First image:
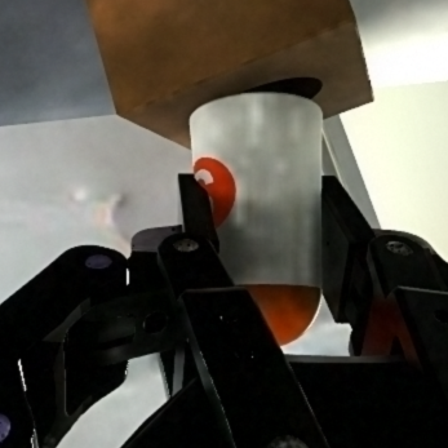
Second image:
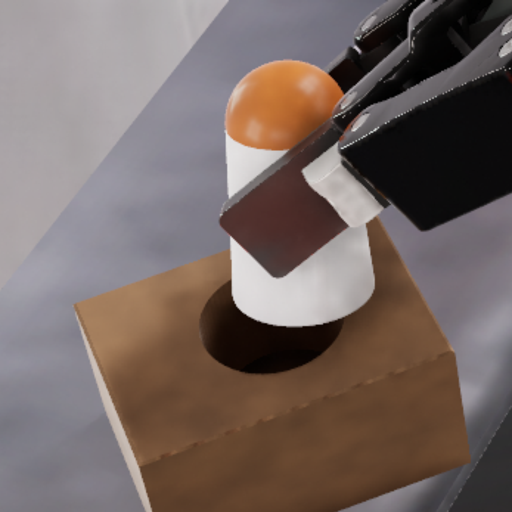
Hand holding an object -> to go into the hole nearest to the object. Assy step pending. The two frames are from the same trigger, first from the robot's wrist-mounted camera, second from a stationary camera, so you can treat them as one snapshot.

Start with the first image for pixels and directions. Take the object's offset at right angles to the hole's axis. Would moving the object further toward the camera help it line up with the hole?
No
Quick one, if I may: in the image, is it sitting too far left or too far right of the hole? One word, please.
left
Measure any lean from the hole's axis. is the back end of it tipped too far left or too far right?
left
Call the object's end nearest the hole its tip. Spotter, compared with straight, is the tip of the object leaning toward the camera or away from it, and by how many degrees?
Away from the camera, 6°
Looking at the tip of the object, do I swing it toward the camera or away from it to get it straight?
Toward
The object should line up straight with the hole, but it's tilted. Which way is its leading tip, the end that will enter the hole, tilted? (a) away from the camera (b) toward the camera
a
